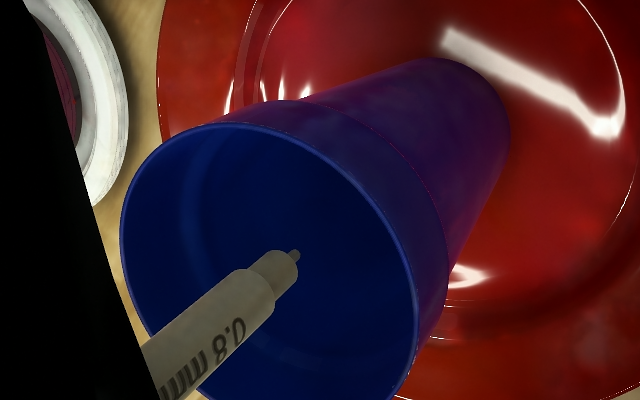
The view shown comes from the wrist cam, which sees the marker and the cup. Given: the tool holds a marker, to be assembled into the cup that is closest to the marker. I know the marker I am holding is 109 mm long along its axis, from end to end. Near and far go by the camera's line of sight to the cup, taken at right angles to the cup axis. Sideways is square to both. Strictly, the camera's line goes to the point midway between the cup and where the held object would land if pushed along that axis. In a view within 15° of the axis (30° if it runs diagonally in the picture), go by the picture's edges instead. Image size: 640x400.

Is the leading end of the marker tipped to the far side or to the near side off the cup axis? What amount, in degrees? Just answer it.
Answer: far side, 0.1°

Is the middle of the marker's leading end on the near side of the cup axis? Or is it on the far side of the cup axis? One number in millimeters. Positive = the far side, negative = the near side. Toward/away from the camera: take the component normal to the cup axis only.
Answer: -27.8

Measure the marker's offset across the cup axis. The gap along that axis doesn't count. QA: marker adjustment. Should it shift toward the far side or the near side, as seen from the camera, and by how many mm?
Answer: Far side, 27.8 mm

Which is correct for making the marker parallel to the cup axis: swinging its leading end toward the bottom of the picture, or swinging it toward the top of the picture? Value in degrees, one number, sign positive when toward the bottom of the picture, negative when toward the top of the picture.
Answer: 0.5

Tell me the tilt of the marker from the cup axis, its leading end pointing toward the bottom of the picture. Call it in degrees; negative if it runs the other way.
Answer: -0.5
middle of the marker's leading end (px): (297,252)
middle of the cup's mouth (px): (256,288)
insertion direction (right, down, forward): [0.44, -0.35, 0.83]
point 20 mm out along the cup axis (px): (213,325)
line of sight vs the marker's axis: 38.0°
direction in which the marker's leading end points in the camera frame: [0.43, -0.35, 0.83]
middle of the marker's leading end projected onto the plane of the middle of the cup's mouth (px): (322,230)
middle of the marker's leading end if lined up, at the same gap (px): (229,311)
